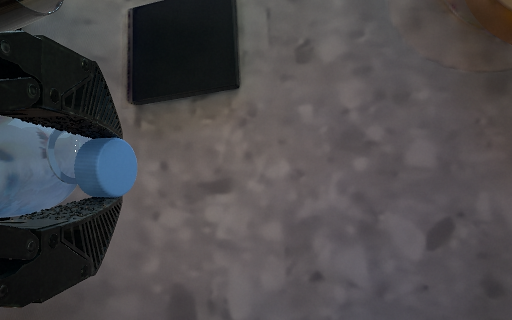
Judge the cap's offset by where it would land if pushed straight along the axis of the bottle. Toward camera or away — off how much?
1 mm toward the camera.

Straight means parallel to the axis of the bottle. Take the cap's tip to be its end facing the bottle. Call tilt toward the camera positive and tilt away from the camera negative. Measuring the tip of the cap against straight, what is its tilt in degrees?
-5°

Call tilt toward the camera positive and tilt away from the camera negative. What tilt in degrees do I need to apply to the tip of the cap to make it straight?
+5°

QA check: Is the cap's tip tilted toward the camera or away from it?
The tip is tilted 5° away from the camera.

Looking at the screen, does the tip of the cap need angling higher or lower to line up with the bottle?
Lower

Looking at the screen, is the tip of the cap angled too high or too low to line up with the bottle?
Too high

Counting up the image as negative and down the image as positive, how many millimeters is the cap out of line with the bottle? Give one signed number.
+9 mm

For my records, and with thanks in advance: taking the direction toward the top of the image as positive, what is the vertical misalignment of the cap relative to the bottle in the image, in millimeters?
-9 mm
